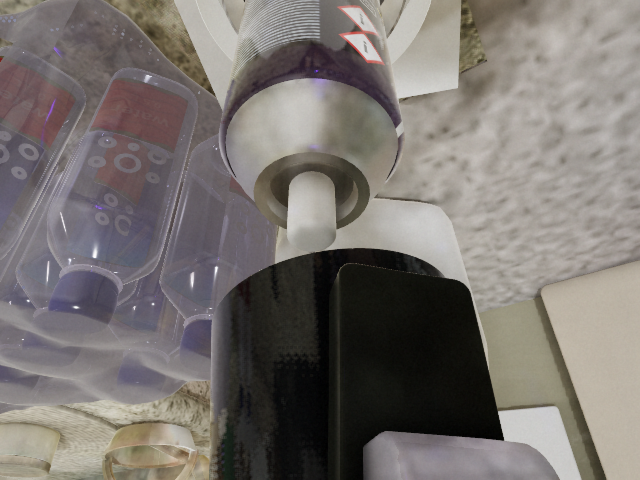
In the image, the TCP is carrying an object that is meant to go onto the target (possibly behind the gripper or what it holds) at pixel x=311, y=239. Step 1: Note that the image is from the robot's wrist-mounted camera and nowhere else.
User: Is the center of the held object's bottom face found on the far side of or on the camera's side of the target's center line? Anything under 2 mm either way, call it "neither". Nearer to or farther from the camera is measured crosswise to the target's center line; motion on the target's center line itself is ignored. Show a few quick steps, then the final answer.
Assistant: Leading end at (333, 322), target at (311, 239)
Gap along the axis ≈ 20.2 mm
Pushed straight on, it lands at (331, 248)
Its miss has a component of 10.0 px away from the camera
Scale that way ≈ 2.53 px/mm
Offset = 10.0 / 2.53 = 4.0 mm
So: Far side
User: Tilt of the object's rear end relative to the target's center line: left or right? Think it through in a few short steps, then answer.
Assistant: Leading end at (333, 322)
10 mm back along its center line: (340, 365)
If it were straight, that would be at (335, 365)
The difference has a component of 5.6 px right
At about 4.88 px/mm, that's 5.6 / 4.88 = 1.1 mm
Its rear end leans asin(1.1 / 10) = 6° that way, so its leading end points left
So: Right
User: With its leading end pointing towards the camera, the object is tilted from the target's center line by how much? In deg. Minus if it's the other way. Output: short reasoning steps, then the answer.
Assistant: Leading end at (333, 322)
10 mm back along its center line: (340, 365)
If it were straight, that would be at (335, 365)
The difference has a component of 0.4 px towards the camera
At about 1.99 px/mm, that's 0.4 / 1.99 = 0.2 mm
Its rear end leans asin(0.2 / 10) = 1° that way, so its leading end points away from the camera
So: -1
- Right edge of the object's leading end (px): (449, 309)
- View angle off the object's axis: 61°
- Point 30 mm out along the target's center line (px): (311, 357)
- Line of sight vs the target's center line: 51°
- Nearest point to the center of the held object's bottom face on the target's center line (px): (311, 313)
